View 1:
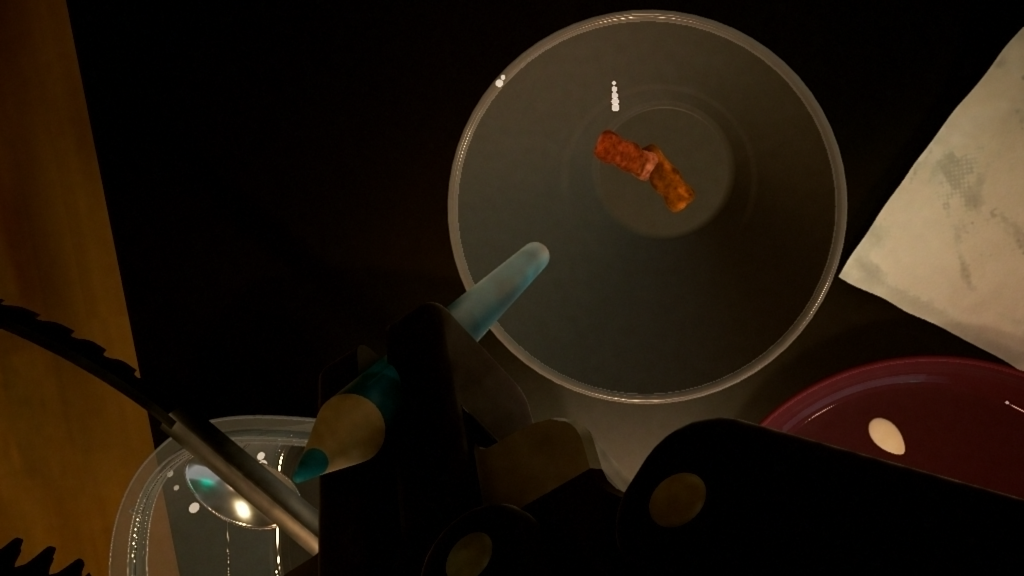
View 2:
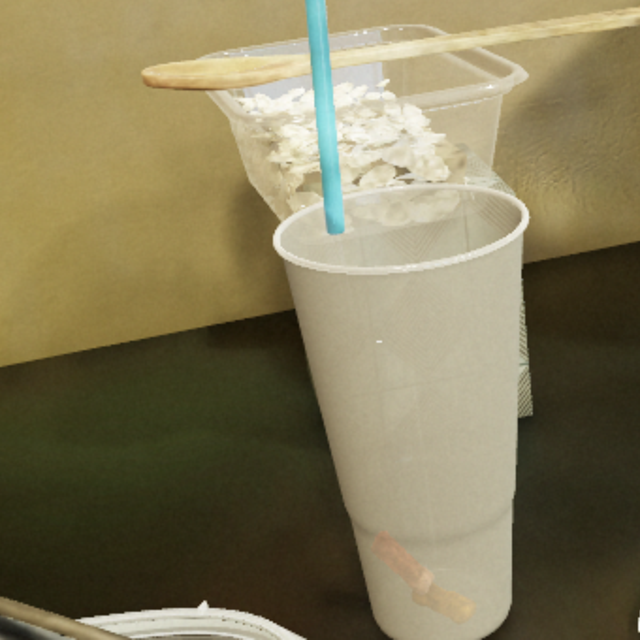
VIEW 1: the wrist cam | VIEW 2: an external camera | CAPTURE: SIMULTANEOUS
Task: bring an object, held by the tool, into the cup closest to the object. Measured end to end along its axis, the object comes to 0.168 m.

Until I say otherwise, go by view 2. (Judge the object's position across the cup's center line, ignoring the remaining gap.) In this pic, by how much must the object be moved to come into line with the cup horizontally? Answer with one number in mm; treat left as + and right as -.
-24.8 mm

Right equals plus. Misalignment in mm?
-24.8 mm

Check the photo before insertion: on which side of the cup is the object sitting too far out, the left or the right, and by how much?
The left, 24.8 mm

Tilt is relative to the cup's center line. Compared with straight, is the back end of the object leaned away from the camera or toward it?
Away from the camera

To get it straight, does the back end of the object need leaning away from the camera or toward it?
Toward the camera

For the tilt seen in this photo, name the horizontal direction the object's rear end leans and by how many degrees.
Right, 2°

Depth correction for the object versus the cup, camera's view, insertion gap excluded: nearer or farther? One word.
farther

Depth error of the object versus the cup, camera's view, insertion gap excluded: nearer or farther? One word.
nearer

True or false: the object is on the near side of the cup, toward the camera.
True
